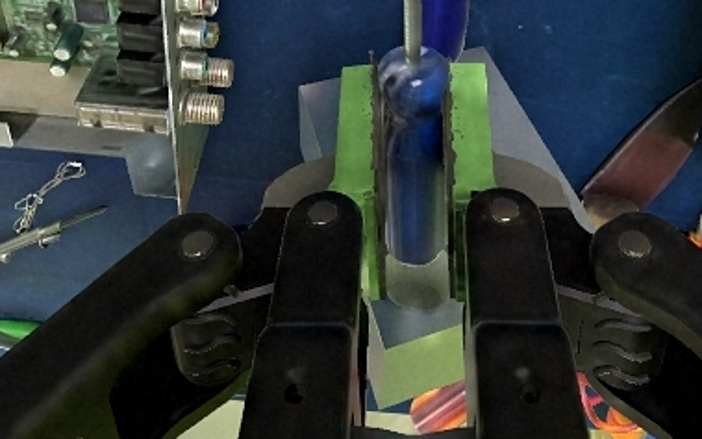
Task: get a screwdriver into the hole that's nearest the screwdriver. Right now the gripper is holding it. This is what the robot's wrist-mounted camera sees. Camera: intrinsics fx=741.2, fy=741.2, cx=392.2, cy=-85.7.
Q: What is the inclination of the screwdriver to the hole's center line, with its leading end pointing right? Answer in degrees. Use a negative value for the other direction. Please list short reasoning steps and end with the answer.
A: Leading end at [415, 242]
50 mm back along its center line: [413, 96]
If it were straight, that would be at [432, 99]
The difference has a component of 19.5 px left
At about 4.95 px/mm, that's 19.5 / 4.95 = 3.9 mm
Its back end leans asin(3.9 / 50) = 4° that way, so its leading end points right
Answer: +4
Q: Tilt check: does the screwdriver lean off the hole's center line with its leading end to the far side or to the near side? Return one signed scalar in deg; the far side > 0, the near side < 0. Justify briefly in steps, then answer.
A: If it were straight, the screwdriver would be seen about 32° from end-on
It's seen about 33° from end-on
Its back end leans 33 - 32 = 1° to the far side, so its leading end points to the near side
Answer: -1
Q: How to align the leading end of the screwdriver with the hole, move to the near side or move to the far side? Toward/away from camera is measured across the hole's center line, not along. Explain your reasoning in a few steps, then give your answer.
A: Leading end at [415, 242], hole at [417, 273]
Gap along the axis ≈ 18.3 mm
Pushed straight in, it lands at [410, 284]
Its miss has a component of 11.5 px to the near side
Scale that way ≈ 3.76 px/mm
Offset = 11.5 / 3.76 = 3.1 mm
Answer: Far side
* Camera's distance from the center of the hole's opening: 21.2 cm
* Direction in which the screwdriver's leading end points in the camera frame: [0.02, 0.84, 0.55]
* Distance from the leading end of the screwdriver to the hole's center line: 3.4 mm
